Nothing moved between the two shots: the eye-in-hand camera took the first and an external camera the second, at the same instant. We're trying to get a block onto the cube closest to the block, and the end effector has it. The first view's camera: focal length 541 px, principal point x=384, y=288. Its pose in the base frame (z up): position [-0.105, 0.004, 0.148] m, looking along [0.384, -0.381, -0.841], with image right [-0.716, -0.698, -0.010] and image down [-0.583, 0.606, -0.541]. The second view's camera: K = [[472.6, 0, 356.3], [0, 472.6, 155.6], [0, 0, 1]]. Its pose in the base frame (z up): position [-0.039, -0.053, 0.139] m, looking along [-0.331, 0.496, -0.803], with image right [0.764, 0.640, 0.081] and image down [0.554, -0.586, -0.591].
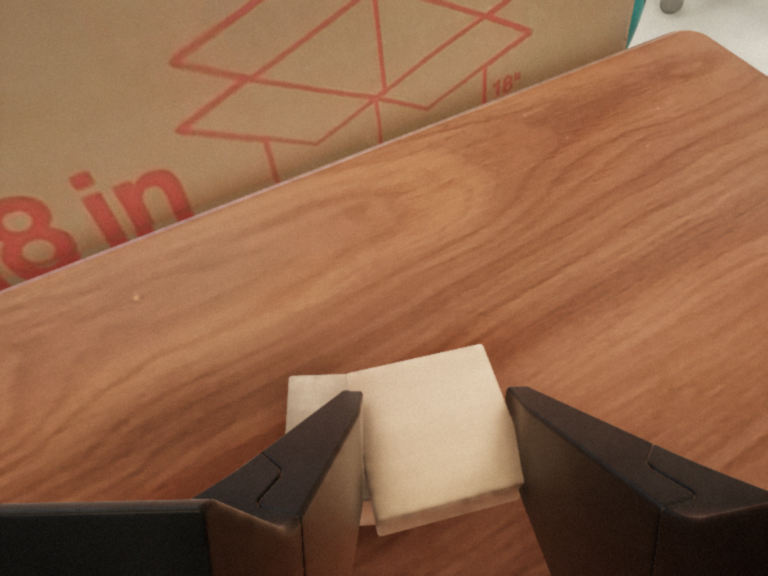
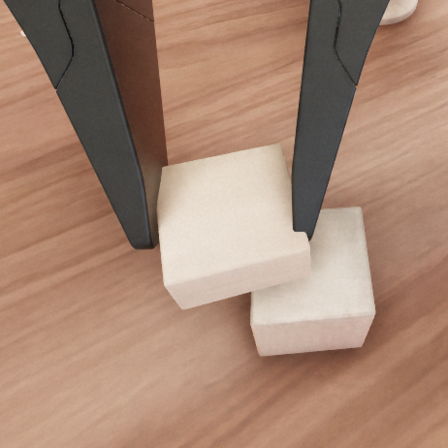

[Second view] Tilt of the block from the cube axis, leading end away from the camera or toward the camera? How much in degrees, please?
away, 1 degree
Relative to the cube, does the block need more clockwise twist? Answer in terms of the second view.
Yes.
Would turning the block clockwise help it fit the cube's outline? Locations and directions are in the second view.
Yes.
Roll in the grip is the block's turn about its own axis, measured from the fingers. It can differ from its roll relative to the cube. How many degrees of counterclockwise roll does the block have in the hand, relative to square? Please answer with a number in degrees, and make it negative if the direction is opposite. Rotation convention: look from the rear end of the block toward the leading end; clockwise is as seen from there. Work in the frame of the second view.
+13
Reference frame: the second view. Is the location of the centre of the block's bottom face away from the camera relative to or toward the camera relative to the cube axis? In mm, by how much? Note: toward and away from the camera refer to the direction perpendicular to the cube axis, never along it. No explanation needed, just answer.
away, 7.3 mm
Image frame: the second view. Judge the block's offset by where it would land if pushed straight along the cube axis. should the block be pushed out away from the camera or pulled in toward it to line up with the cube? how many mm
pulled in toward the camera, 7.3 mm
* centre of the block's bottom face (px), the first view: x=429, y=449
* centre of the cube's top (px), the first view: x=348, y=432
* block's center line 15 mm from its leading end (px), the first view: x=434, y=424
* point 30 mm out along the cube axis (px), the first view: x=337, y=378
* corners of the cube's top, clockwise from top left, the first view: x=288, y=374, x=409, y=369, x=418, y=499, x=279, y=505
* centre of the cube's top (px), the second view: x=310, y=259
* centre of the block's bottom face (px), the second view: x=237, y=237
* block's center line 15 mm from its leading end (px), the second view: x=228, y=207
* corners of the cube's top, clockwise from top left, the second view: x=252, y=210, x=362, y=205, x=376, y=314, x=249, y=325
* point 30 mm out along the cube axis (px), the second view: x=311, y=195
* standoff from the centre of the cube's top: 3.8 mm
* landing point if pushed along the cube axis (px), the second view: x=239, y=244
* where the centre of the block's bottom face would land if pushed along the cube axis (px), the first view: x=428, y=454
